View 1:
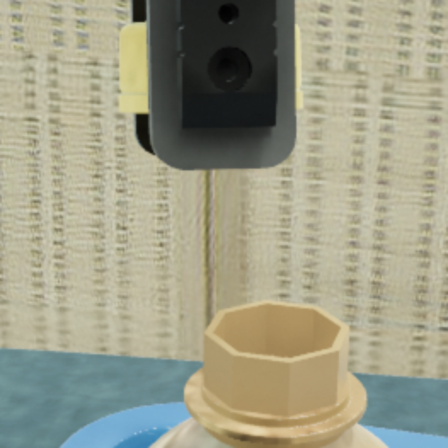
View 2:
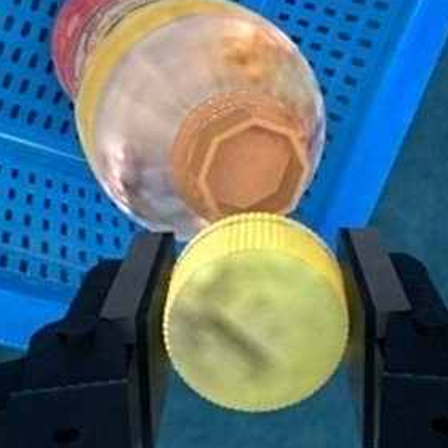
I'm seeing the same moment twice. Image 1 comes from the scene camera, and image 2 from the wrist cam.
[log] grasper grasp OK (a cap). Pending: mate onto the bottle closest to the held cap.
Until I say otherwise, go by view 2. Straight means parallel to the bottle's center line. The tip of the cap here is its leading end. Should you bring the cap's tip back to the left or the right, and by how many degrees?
The left, 15°
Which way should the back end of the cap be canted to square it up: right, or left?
It should be canted right.
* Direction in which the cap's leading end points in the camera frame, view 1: [0.02, 0.99, 0.17]
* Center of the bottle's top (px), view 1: [276, 329]
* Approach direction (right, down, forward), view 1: [-0.02, 0.91, 0.42]
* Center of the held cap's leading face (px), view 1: [211, 110]
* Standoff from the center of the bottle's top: 36 mm
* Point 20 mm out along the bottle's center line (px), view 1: [280, 219]
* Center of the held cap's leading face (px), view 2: [256, 294]
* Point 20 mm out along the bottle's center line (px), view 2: [283, 203]
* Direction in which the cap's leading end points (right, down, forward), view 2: [-0.03, -0.23, 0.97]
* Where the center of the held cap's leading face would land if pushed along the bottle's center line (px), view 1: [208, 308]
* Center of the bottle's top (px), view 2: [254, 174]
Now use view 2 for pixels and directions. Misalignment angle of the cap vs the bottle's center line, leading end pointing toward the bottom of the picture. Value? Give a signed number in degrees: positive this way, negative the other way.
0
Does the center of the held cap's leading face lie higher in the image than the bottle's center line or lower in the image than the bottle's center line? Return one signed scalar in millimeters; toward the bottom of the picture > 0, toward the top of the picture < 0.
+11
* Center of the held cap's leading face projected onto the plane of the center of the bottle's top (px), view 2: [210, 226]
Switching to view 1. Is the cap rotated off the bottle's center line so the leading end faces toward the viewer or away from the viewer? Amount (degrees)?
15° toward
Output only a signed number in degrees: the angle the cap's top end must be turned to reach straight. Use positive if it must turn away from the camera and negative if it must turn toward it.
-15
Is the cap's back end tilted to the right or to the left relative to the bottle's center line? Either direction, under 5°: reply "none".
none
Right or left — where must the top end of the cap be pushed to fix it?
It must be pushed to the right.
